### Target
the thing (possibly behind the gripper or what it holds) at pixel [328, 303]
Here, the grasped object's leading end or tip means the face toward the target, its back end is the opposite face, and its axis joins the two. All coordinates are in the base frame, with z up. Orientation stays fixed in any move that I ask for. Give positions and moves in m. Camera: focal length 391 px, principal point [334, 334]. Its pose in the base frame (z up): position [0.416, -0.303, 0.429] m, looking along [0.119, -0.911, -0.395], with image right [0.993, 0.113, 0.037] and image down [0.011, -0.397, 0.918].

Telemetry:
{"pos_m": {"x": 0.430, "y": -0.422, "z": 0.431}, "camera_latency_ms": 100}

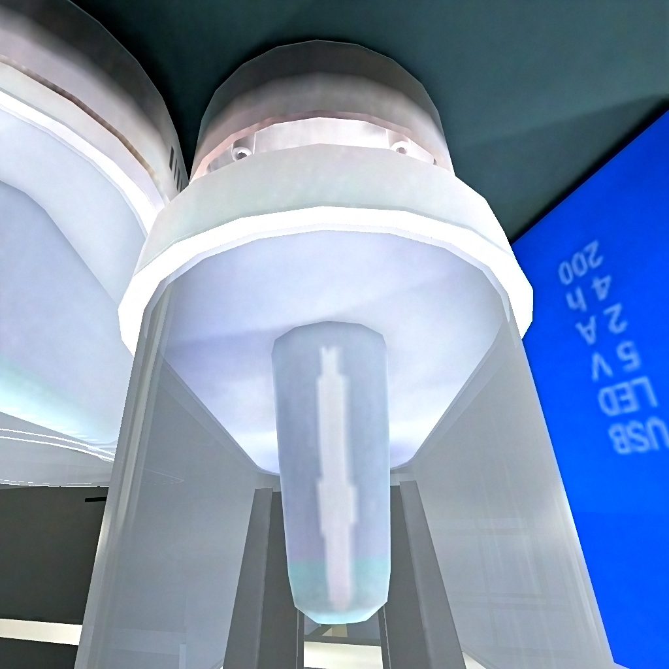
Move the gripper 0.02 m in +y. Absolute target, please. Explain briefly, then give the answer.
Now at {"x": 0.430, "y": -0.422, "z": 0.431}
Move by {"x": 0.000, "y": 0.020, "z": 0.000}
x: 0.430 + 0.000 = 0.430
y: -0.422 + 0.020 = -0.402
z: 0.431 + 0.000 = 0.431
Answer: {"x": 0.430, "y": -0.402, "z": 0.431}

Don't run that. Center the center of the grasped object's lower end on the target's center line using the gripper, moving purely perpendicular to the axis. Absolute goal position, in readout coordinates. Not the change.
{"x": 0.432, "y": -0.444, "z": 0.431}
